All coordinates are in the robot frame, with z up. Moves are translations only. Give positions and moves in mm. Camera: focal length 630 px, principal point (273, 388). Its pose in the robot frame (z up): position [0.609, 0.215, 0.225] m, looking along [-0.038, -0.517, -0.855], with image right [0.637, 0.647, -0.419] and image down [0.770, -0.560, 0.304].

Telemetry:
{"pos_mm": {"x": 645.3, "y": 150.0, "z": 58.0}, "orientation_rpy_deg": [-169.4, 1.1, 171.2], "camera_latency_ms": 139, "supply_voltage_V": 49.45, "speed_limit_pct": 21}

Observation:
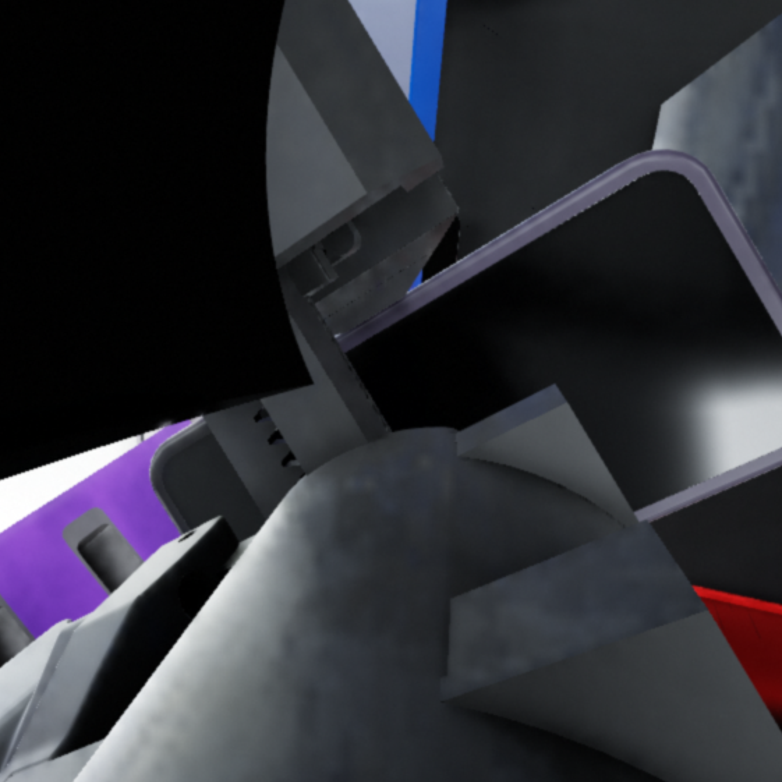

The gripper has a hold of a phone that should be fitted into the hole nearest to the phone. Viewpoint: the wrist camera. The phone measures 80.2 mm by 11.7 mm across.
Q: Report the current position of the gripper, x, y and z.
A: {"x": 645.3, "y": 150.0, "z": 58.0}

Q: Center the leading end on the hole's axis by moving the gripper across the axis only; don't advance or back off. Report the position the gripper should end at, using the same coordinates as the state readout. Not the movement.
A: {"x": 656.2, "y": 150.0, "z": 57.2}
